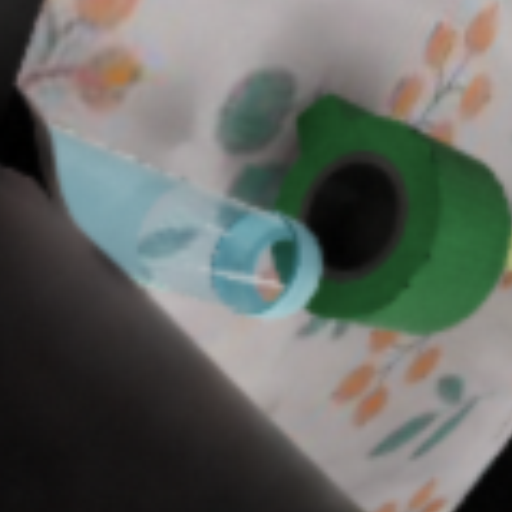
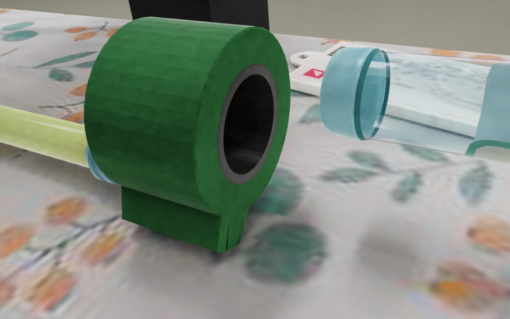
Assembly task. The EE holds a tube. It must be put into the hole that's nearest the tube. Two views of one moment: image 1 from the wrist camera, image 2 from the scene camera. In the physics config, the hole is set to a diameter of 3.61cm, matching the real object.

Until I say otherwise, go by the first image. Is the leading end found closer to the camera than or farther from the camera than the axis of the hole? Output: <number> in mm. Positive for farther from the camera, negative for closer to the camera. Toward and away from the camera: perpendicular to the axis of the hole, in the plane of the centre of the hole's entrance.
-0.7
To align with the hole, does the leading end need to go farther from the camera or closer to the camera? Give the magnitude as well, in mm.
farther, 0.7 mm
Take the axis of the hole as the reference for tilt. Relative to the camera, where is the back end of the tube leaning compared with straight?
Toward the camera
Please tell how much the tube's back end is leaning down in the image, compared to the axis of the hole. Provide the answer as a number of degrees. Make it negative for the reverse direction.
-2
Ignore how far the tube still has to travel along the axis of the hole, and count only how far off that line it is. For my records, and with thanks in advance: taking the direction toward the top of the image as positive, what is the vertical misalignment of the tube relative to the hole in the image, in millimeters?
-22.7 mm
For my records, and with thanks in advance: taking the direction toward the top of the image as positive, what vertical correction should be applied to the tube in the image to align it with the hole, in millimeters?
+22.7 mm
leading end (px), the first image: [281, 271]
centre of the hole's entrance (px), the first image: [350, 215]
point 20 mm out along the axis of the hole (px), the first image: [312, 202]
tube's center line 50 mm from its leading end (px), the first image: [170, 234]
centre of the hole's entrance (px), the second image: [250, 125]
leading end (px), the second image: [335, 90]
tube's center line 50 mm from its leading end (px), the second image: [488, 109]
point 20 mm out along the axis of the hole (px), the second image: [302, 135]
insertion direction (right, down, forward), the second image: [-0.87, -0.21, 0.44]
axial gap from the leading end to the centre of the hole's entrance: 23.8 mm
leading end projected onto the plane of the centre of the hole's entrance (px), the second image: [276, 82]
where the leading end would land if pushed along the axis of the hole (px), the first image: [329, 283]
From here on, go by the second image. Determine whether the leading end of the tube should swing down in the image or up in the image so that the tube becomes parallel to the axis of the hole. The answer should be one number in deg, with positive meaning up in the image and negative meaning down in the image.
1
